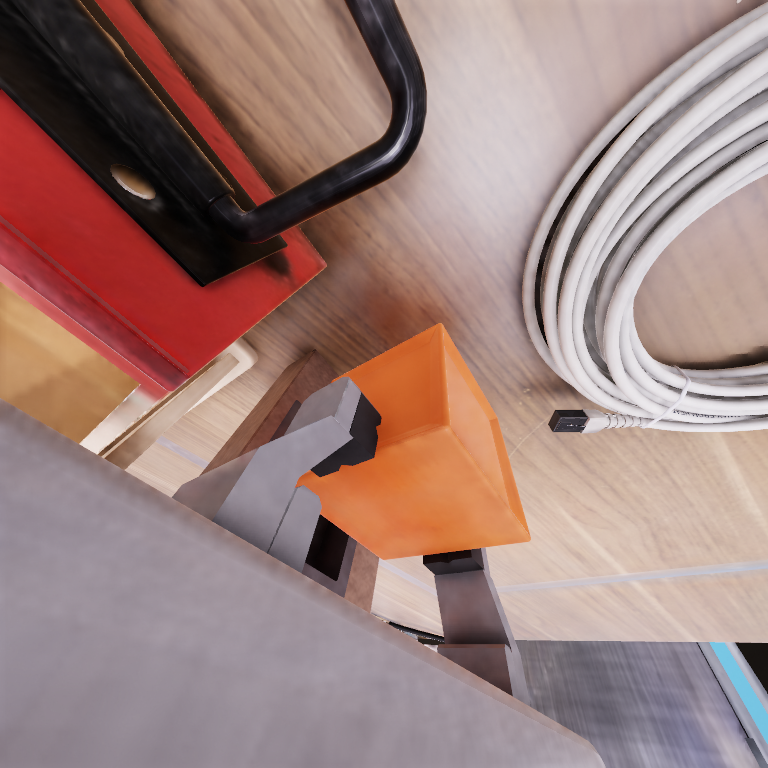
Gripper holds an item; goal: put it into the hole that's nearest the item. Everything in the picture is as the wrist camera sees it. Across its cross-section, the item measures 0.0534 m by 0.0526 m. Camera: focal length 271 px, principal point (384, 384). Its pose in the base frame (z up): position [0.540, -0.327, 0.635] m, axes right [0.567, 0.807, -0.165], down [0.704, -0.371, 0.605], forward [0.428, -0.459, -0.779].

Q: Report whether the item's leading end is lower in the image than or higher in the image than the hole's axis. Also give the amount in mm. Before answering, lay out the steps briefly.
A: Leading end at (354, 463), hole at (317, 493)
Gap along the axis ≈ 30.8 mm
Pushed straight in, it lands at (304, 479)
Its miss has a component of 17.2 px toward the top of the picture
Scale that way ≈ 2.23 px/mm
Offset = 17.2 / 2.23 = 7.7 mm
Final answer: higher, 7.7 mm

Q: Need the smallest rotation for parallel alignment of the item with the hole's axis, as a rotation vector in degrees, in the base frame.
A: [2, 0, 0]

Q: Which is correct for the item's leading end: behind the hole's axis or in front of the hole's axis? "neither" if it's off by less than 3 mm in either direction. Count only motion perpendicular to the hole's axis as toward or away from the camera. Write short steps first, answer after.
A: Leading end at (354, 463), hole at (317, 493)
Gap along the axis ≈ 30.8 mm
Pushed straight in, it lands at (304, 479)
Its miss has a component of 10.0 px toward the viewer
Scale that way ≈ 1.67 px/mm
Offset = 10.0 / 1.67 = 6.0 mm
Final answer: in front

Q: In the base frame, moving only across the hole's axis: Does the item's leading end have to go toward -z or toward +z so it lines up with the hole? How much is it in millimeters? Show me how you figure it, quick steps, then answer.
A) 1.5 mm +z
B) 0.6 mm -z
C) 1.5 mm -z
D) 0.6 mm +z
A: Move toward the bottom of the picture ≈ 7.7 mm, along [0.68, 0.00, 0.73]
Move away from the viewer ≈ 6.0 mm, along [0.73, 0.00, -0.68]
z: 7.7 × 0.73 + 6.0 × -0.68 = 1.5 mm
Final answer: A

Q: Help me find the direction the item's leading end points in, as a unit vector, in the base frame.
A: [0.00, -1.00, 0.03]
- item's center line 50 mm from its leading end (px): (470, 424)
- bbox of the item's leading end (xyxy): [278, 379, 396, 561]
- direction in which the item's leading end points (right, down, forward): [-0.81, 0.39, 0.43]
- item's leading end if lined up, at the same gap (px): (367, 479)
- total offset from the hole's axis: 9.8 mm
